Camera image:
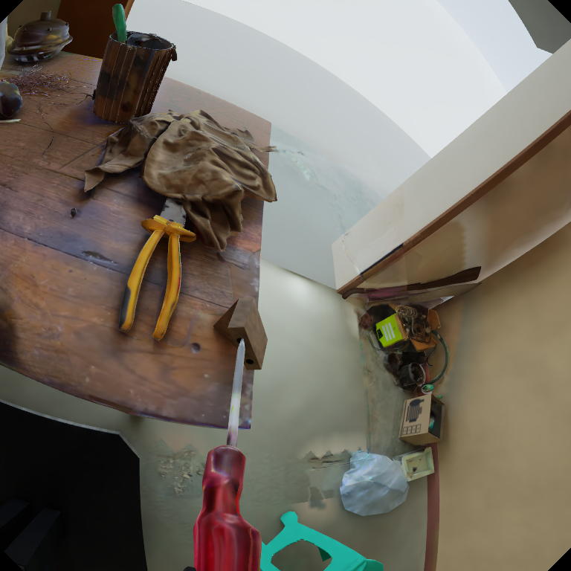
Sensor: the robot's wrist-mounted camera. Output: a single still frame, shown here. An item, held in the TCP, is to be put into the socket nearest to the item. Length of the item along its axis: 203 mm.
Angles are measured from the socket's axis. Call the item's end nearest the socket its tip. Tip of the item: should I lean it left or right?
Right.

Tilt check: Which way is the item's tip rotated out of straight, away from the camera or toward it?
The tip is rotated 9° away from the camera.

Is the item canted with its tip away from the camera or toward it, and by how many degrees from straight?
Tip away from the camera, 9°

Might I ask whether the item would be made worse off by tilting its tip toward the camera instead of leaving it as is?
No

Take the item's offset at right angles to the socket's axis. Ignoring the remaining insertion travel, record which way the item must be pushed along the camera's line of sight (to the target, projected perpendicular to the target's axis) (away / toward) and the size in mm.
Away, 5.1 mm

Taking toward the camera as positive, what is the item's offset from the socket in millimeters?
5.1 mm
